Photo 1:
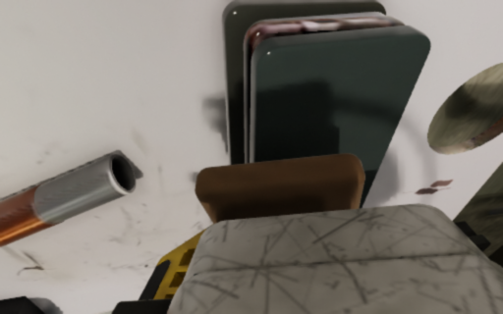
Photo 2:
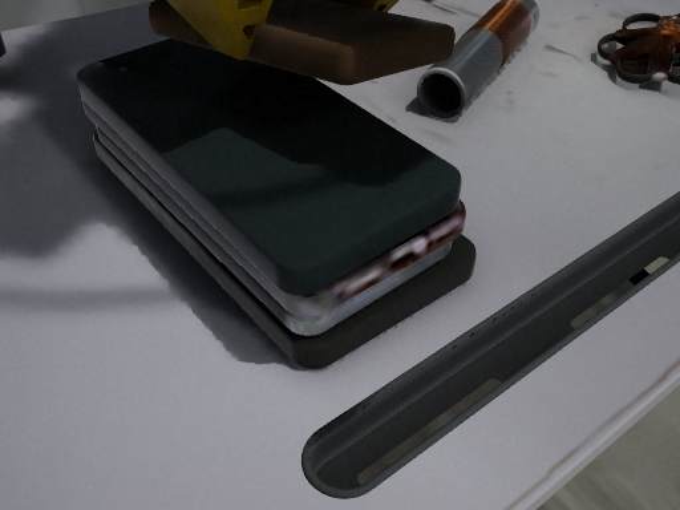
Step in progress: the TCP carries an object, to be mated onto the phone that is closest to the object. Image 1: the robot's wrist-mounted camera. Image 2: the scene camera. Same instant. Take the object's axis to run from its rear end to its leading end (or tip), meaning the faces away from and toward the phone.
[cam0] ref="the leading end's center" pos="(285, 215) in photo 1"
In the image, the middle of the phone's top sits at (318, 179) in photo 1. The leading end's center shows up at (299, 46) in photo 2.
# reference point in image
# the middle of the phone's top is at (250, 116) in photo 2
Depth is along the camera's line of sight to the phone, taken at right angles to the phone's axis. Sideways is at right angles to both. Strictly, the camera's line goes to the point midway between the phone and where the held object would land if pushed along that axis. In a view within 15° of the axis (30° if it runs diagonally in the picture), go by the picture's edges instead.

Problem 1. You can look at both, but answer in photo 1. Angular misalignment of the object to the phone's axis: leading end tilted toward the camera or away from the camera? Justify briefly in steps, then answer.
Leading end at (285, 215)
10 mm back along its center line: (287, 234)
If it were straight, that would be at (291, 232)
The difference has a component of 0.8 px away from the camera
At about 1.11 px/mm, that's 0.8 / 1.11 = 0.7 mm
Its rear end leans asin(0.7 / 10) = 4° that way, so its leading end points toward the camera
=> toward

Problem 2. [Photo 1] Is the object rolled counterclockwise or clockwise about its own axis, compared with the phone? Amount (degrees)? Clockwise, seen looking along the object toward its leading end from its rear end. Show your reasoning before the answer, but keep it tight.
Across its leading end, its midline runs from (225, 221) to (349, 210)
Matched to the phone, that would run from (223, 215) to (346, 216)
So it's rolled about 12° counterclockwise
=> 12 degrees counterclockwise

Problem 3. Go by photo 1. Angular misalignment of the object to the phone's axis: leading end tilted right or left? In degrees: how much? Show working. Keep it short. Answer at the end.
Leading end at (285, 215)
10 mm back along its center line: (287, 234)
If it were straight, that would be at (291, 232)
The difference has a component of 4.9 px left
At about 2.1 px/mm, that's 4.9 / 2.1 = 2.3 mm
Its rear end leans asin(2.3 / 10) = 13° that way, so its leading end points right
=> 13 degrees right

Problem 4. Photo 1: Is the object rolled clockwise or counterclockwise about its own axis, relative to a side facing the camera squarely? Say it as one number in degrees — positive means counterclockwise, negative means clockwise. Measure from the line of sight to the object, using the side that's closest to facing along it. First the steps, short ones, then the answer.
Across its leading end, its midline runs from (225, 221) to (349, 210)
Square to the camera, that would run from (224, 219) to (348, 211)
So it's rolled about 3° counterclockwise
=> 3
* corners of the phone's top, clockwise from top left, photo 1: (257, 46), (439, 34), (348, 242), (251, 260)
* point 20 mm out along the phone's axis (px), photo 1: (333, 207)
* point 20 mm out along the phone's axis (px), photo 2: (245, 65)
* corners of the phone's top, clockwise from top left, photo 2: (66, 67), (225, 19), (476, 177), (290, 276)
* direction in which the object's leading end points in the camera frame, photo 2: [-0.06, 0.88, 0.48]
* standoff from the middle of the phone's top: 18.7 mm
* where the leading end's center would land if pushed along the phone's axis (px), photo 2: (300, 93)
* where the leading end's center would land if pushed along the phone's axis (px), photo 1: (275, 188)

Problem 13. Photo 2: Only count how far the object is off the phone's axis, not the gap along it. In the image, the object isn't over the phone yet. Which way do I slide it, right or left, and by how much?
Left, 19.2 mm

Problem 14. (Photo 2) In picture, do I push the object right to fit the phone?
No
